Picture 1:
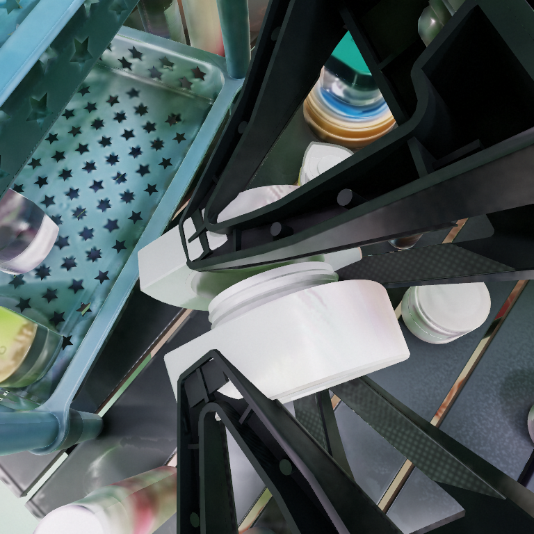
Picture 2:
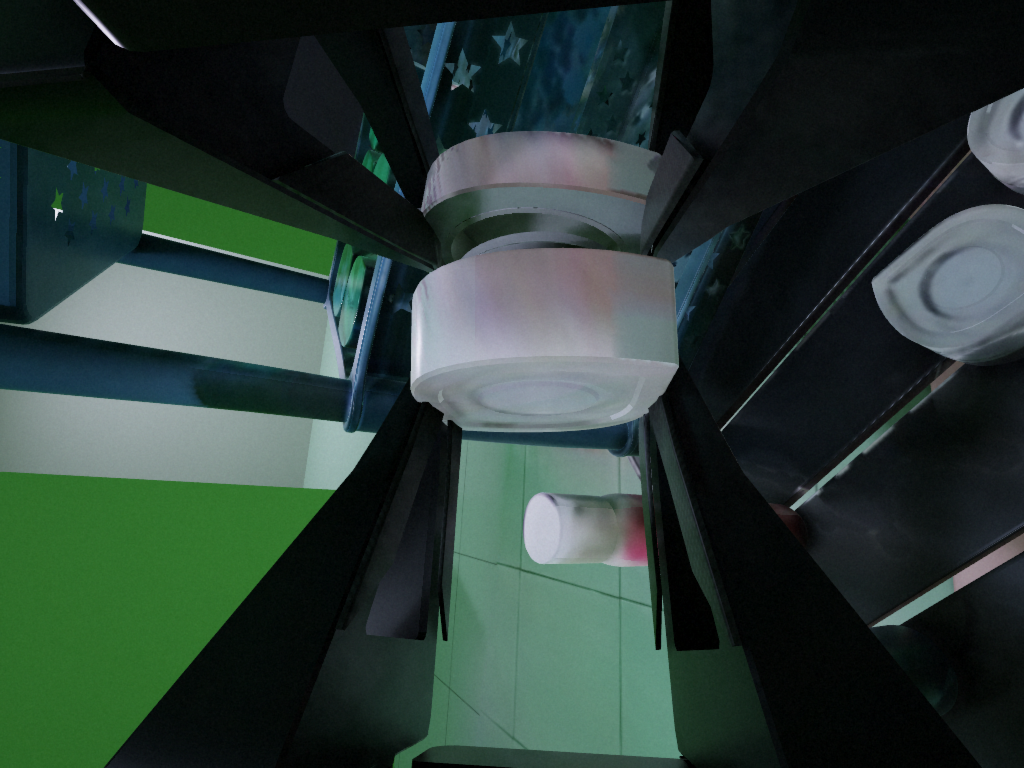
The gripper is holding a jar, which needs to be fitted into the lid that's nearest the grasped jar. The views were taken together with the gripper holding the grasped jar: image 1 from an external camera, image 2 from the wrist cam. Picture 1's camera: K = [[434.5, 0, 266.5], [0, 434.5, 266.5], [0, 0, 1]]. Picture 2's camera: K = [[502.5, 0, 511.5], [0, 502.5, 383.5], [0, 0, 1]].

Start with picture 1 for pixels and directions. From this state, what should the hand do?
Tilt the jar's tail end 6 deg left and 3 deg toward the camera, pivoting on its leading end. Move the jar 2.4 mm left and 0.6 mm away from the camera. Then guide it straight in.

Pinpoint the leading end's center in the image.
(271, 291)

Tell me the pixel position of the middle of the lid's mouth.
(258, 276)

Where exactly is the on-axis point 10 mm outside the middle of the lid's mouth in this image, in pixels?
(266, 309)

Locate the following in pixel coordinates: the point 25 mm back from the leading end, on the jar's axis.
(301, 380)

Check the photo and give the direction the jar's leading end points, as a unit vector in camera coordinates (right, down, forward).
[-0.31, -0.89, 0.32]

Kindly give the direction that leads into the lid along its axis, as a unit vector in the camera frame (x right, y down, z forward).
[-0.21, -0.90, 0.37]

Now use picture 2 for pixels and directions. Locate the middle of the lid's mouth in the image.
(535, 261)

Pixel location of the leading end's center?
(536, 279)

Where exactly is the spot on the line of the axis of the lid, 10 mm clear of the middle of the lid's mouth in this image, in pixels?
(532, 303)

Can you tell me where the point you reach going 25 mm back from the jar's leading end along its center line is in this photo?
(539, 389)

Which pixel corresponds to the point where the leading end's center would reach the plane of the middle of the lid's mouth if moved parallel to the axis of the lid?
(538, 256)

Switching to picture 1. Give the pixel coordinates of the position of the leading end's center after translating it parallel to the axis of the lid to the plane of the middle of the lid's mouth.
(267, 273)
